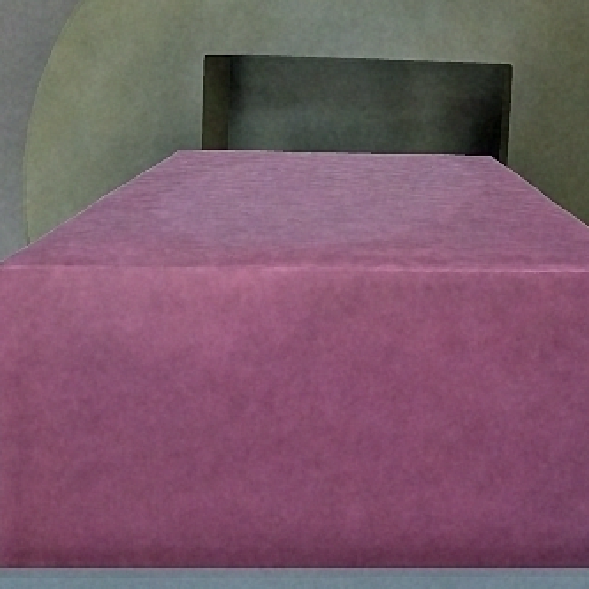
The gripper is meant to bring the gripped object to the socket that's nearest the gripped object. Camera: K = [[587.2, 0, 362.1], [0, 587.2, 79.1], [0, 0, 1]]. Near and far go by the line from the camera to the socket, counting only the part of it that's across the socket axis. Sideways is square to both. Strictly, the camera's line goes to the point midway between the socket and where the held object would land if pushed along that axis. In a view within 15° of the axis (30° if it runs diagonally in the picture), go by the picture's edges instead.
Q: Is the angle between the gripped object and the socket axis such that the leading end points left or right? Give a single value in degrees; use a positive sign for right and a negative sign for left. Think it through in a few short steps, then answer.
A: Leading end at (330, 306)
50 mm back along its center line: (319, 515)
If it were straight, that would be at (240, 510)
The difference has a component of 73.5 px right
At about 9.79 px/mm, that's 73.5 / 9.79 = 7.5 mm
Its back end leans asin(7.5 / 50) = 9° that way, so its leading end points left
Answer: -9
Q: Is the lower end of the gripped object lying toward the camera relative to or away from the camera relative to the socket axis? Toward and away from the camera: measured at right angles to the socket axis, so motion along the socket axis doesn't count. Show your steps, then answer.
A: Leading end at (330, 306), socket at (346, 213)
Gap along the axis ≈ 7.2 mm
Pushed straight in, it lands at (337, 291)
Its miss has a component of 73.0 px away from the camera
Scale that way ≈ 4.84 px/mm
Offset = 73.0 / 4.84 = 15.1 mm
Answer: away
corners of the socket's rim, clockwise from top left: (202, 52), (512, 63), (497, 381), (195, 348)
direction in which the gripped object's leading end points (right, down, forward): [-0.03, -0.05, 1.00]
